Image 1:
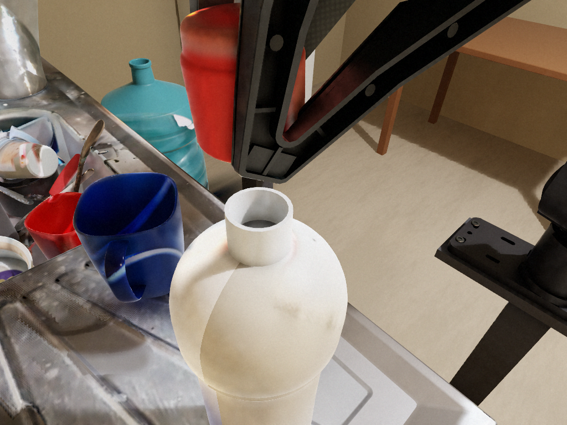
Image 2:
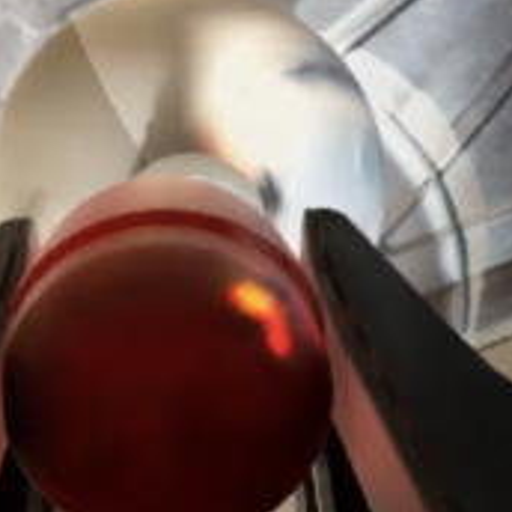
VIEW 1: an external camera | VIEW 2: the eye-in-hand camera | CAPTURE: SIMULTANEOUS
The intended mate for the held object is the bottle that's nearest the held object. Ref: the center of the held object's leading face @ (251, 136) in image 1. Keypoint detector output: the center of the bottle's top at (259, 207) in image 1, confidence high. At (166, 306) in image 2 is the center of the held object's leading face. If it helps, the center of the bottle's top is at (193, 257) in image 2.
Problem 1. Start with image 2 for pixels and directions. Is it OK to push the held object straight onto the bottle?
No. Tilt the held object's tail end 4° away from the camera, pivoting on its leading end. Shift the held object 3.3 mm right and 3.3 mm away from the camera. Then slide it straight on.
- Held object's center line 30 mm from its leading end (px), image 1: (238, 12)
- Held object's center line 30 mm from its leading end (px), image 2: (167, 412)
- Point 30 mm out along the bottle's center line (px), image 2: (200, 340)
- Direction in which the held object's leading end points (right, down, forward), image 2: [-0.07, 0.03, 1.00]
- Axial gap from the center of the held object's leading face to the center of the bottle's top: 28.4 mm
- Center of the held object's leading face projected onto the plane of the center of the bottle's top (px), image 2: (167, 235)
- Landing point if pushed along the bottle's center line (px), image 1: (253, 216)
